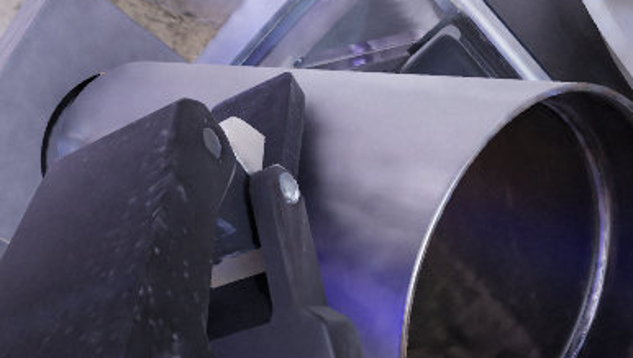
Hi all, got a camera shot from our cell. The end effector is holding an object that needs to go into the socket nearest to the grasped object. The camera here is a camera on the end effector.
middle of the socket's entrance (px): [129, 158]
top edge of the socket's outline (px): [132, 70]
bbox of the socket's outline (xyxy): [40, 69, 205, 246]
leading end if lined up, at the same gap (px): [140, 158]
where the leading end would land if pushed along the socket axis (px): [132, 149]
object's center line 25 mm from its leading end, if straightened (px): [174, 150]
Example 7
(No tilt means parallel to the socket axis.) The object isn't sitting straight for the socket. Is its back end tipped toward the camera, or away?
Toward
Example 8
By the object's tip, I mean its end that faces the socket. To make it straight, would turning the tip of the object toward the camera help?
Yes
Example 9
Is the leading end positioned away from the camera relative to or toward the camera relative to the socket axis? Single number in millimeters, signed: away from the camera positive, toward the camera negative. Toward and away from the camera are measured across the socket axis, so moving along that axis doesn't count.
2
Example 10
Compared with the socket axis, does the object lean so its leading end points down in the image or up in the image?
up
